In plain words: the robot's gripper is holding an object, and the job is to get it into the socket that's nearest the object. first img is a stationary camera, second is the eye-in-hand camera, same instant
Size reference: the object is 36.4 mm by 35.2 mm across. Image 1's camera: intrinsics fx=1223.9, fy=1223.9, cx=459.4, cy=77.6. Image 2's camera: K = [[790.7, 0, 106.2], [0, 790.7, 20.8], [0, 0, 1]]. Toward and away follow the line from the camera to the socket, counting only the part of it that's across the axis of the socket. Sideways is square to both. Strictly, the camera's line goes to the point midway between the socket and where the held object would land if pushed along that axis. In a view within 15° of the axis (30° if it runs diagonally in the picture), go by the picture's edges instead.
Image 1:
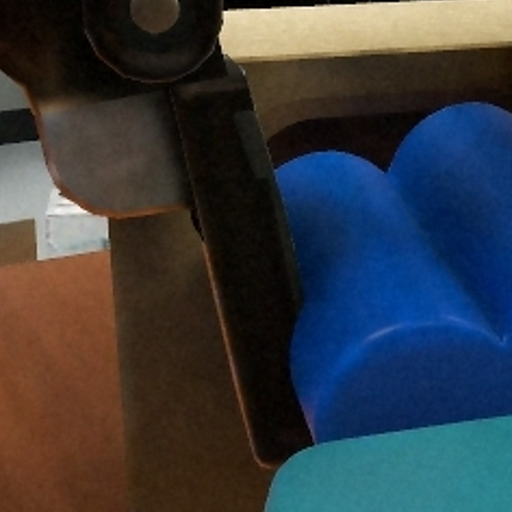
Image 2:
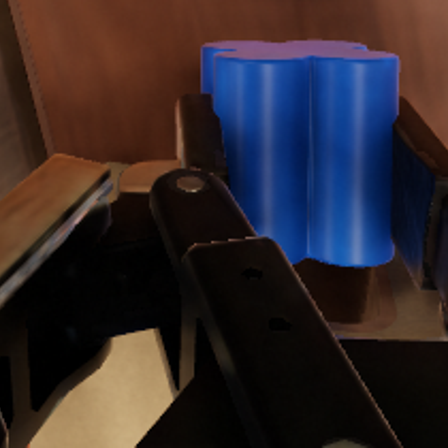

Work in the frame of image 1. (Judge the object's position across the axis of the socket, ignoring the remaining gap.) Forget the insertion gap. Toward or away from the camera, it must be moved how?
Away from the camera

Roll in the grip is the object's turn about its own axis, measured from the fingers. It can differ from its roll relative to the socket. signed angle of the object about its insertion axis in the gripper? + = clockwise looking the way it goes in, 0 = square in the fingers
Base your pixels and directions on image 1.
-5°

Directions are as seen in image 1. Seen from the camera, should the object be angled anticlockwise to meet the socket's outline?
No

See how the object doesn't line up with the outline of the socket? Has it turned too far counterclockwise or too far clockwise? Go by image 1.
counterclockwise

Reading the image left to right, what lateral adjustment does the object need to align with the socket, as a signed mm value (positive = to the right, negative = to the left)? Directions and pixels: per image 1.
-1.0 mm

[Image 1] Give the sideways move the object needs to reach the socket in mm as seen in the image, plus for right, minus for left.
-1.0 mm

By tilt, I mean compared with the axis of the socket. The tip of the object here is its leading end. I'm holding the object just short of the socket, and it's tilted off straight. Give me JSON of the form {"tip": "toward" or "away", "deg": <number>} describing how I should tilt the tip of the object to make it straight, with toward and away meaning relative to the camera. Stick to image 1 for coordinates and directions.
{"tip": "away", "deg": 10}

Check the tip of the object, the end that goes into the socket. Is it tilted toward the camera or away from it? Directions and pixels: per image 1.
Toward the camera

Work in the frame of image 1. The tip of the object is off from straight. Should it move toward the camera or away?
away
